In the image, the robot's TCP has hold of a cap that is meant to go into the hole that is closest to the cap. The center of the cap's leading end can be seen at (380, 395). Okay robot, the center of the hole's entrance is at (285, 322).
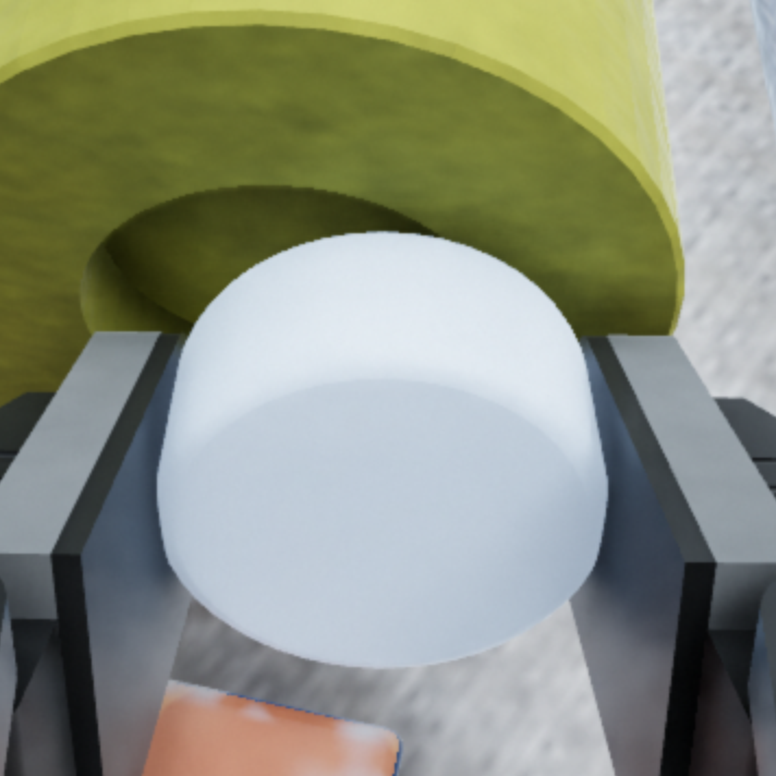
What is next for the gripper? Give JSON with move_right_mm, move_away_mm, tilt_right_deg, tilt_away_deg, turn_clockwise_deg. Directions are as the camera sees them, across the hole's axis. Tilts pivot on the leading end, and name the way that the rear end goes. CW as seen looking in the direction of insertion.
{"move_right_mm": -7.9, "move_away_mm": 0.0, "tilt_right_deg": 0, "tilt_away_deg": 17, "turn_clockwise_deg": 0}
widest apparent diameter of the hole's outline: 412 px
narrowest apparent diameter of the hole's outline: 240 px
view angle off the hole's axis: 55°
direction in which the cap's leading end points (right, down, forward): [0.03, -0.67, 0.74]
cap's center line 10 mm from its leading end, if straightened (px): (377, 509)
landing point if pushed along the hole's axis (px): (383, 328)
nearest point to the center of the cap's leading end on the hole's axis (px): (279, 389)
